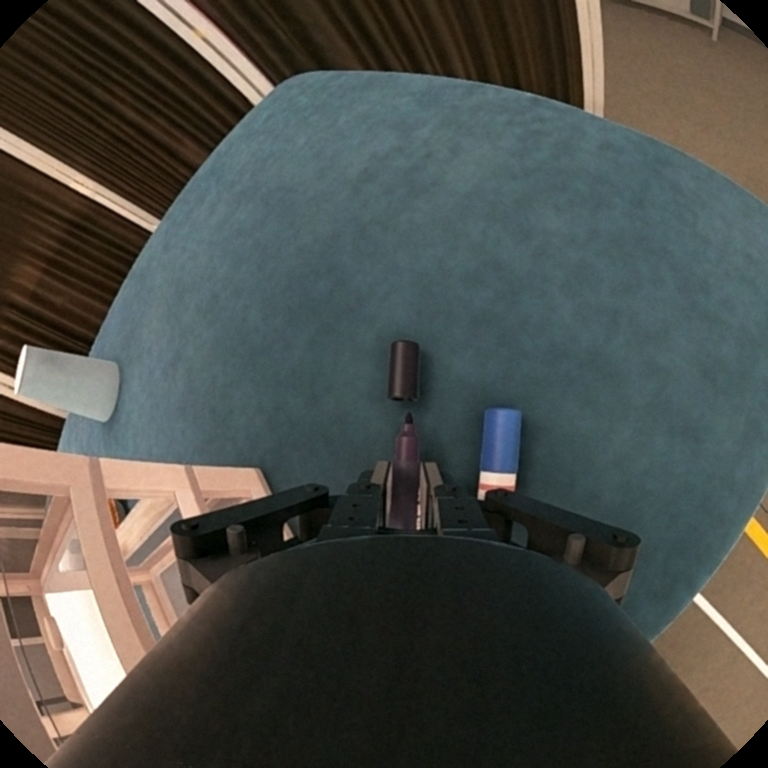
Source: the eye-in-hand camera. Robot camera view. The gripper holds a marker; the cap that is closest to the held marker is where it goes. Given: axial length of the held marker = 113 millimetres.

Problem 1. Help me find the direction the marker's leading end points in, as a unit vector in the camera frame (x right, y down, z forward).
[0.06, -0.96, 0.27]

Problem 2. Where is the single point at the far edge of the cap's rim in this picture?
[402, 401]

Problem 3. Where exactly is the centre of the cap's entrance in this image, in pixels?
[402, 399]

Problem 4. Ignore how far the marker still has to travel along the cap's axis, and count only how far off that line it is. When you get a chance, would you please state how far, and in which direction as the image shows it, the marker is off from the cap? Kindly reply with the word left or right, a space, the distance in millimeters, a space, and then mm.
right 3.9 mm

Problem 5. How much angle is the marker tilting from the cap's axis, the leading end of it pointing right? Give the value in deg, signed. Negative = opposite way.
0

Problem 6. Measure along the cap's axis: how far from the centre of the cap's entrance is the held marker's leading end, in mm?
8.4 mm

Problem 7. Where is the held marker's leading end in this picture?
[409, 412]

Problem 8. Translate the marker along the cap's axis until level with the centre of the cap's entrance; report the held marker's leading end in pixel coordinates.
[409, 396]

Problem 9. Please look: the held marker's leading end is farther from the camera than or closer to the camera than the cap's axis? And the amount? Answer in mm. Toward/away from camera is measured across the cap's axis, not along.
Unclear from this view: somewhere between 14.0 mm closer and 1.0 mm farther. I'd look again from closer, or from another side.

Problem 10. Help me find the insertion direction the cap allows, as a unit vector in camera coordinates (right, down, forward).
[0.06, -0.98, 0.20]

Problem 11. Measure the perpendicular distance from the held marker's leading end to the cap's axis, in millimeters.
11.5
